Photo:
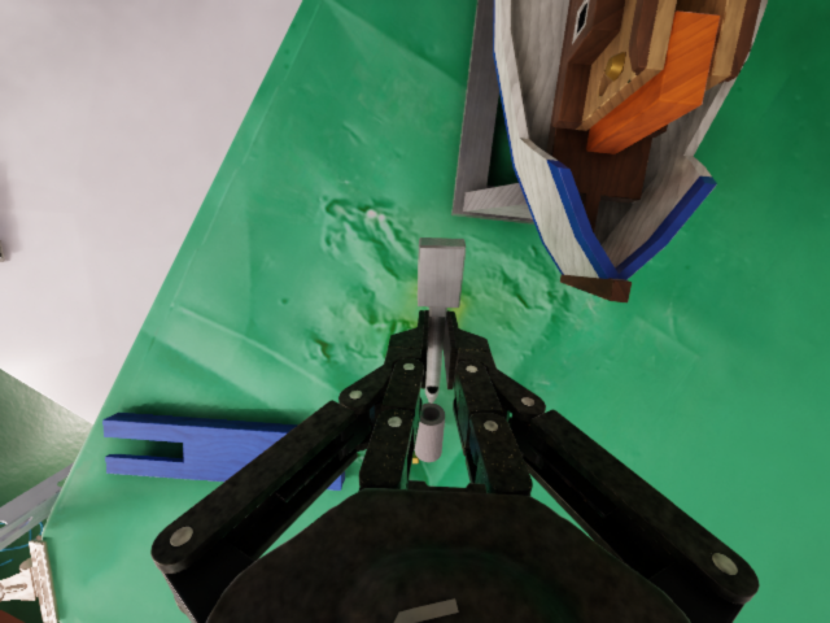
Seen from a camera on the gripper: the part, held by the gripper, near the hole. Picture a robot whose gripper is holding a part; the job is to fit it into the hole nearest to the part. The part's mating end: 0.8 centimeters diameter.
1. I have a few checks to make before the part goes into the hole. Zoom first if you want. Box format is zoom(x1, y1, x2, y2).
zoom(360, 330, 490, 460)
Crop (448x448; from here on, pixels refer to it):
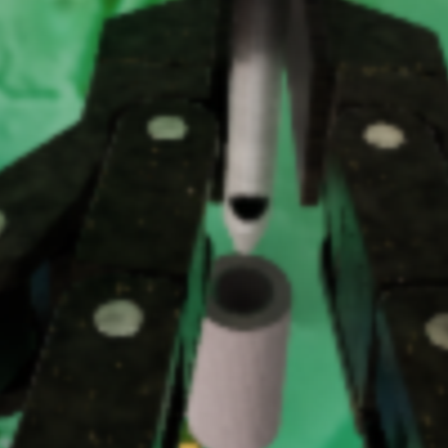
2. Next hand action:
Swing the part's back end 4 deg farther from the camera, pivoting on its leading end. Move the part 0.004 m farther from the camera. Then push it straight in.
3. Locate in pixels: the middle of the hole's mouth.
[242, 290]
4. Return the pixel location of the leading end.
[245, 246]
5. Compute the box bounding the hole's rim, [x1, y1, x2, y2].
[215, 269, 268, 312]
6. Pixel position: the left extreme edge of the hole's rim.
[215, 288]
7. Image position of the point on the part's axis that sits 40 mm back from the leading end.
[257, 67]
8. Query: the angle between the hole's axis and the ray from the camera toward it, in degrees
41 deg
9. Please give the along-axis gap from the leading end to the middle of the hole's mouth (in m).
0.015 m
